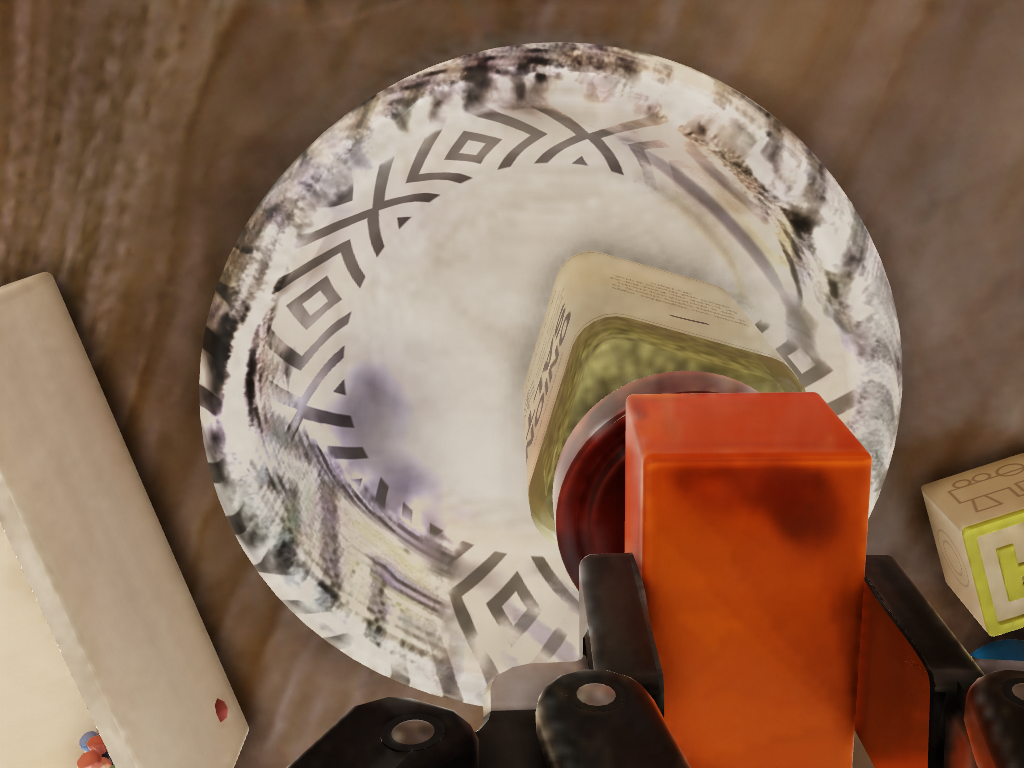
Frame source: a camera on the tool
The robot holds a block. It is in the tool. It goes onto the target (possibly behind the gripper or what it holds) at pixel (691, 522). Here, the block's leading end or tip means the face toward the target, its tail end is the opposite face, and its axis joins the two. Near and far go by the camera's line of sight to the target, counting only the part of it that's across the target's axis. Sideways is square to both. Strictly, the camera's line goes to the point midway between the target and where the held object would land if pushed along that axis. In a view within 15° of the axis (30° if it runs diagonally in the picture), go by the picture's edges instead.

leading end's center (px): [716, 577]
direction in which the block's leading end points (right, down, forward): [0.01, -0.27, 0.96]
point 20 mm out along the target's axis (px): [711, 575]
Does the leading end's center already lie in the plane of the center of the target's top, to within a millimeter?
no
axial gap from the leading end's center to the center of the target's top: 9.4 mm
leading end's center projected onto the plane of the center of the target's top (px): [707, 552]
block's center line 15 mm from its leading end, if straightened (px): [733, 622]
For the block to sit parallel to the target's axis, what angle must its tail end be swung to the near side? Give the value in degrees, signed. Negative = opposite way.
-0.5
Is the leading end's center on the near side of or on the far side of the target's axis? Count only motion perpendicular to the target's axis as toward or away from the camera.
far side
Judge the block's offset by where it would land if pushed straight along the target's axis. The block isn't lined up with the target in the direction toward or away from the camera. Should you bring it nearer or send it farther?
Nearer
